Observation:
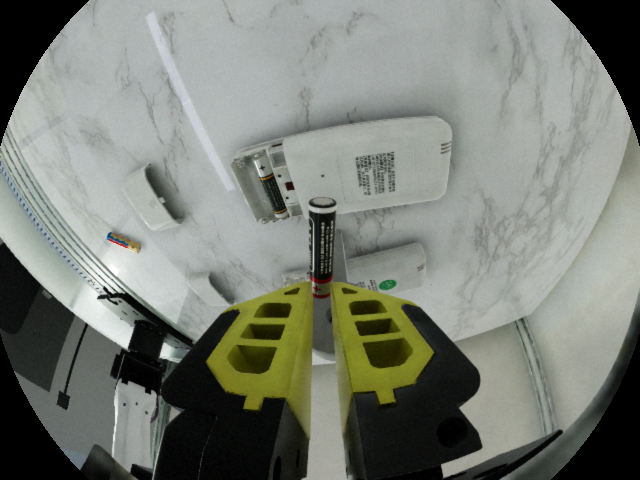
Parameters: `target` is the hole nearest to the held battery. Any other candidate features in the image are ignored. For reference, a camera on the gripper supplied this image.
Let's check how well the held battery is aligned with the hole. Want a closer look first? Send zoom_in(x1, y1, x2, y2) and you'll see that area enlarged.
zoom_in(250, 210, 390, 350)
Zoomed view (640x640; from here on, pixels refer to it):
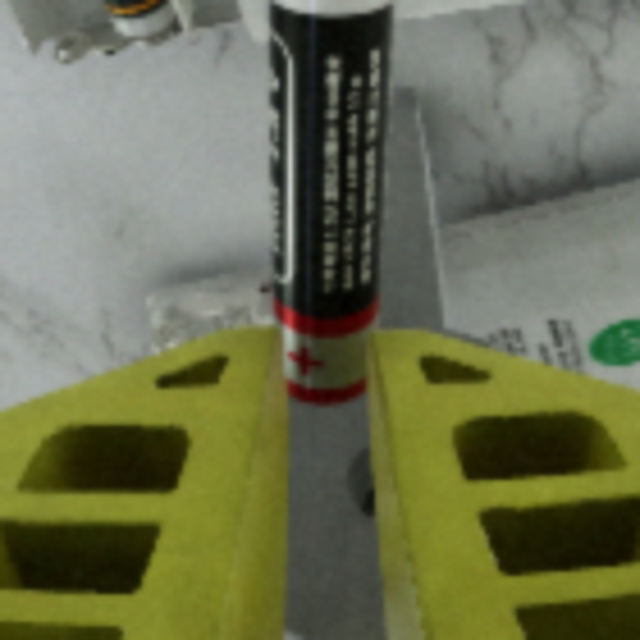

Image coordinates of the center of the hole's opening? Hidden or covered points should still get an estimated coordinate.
(390, 477)

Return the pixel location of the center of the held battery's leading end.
(324, 381)

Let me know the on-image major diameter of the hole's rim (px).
90

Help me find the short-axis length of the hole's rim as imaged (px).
78

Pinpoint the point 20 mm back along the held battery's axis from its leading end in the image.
(327, 218)

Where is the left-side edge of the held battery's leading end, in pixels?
(276, 388)

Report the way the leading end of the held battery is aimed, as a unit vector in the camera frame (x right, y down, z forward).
[-0.01, 0.87, 0.50]

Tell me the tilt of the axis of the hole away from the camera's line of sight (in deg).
28

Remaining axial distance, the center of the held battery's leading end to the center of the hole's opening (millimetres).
28.2 mm

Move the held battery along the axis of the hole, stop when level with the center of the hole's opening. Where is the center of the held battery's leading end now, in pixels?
(371, 498)

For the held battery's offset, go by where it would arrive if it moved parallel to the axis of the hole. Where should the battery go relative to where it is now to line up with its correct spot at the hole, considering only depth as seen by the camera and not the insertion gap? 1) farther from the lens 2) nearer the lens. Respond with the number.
1

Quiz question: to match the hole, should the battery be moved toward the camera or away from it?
Away from it

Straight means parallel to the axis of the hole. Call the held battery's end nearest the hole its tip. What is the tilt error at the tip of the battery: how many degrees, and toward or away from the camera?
11° toward the camera

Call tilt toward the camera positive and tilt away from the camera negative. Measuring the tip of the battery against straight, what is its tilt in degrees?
+11°

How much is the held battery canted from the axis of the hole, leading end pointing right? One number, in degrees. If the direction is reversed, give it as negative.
-16

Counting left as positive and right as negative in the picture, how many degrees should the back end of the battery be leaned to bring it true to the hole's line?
16°

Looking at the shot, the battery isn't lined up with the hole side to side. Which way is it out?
Left

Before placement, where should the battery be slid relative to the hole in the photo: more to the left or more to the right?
It should be slid more to the right.
